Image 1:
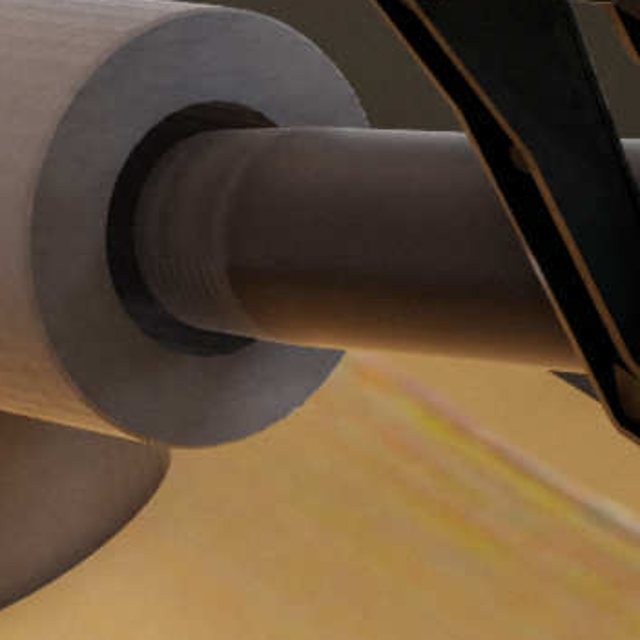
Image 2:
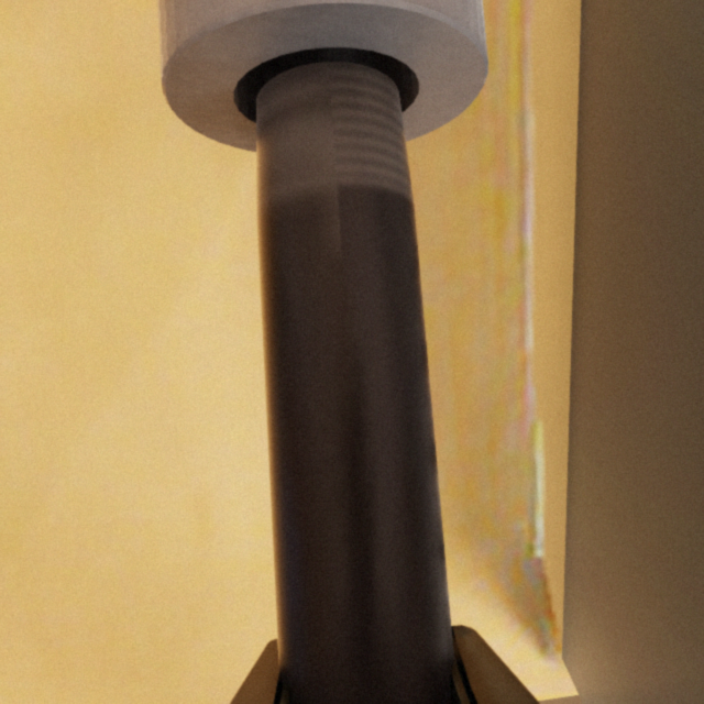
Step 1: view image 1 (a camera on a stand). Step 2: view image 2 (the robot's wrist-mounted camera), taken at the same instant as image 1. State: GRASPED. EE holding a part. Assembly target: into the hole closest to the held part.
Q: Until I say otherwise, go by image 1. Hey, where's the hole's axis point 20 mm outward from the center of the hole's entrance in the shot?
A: (335, 249)

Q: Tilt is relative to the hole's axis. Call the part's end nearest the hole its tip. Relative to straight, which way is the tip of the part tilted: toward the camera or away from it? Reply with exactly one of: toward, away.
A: away

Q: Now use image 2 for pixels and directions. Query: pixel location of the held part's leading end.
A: (328, 103)

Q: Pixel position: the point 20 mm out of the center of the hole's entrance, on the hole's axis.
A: (337, 241)

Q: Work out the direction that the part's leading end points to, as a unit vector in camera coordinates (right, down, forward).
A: [-0.07, -0.99, 0.16]

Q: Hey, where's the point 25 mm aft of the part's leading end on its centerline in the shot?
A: (340, 281)

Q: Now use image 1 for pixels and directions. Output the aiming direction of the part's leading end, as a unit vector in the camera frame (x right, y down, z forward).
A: [-0.56, -0.06, 0.83]

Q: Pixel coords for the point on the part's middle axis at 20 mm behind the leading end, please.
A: (336, 238)

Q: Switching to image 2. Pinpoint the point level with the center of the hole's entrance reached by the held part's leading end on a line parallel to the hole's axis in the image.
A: (327, 97)

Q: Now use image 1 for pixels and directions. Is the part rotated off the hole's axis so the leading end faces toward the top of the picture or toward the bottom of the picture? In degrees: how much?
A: Down, 3°

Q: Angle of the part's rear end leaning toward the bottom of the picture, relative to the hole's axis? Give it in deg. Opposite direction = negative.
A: -3

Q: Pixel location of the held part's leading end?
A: (217, 230)

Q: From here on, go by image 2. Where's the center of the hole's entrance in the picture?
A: (326, 97)

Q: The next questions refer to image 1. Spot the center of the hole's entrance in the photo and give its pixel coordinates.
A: (211, 229)

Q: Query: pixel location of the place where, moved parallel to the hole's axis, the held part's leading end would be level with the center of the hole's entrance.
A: (212, 229)
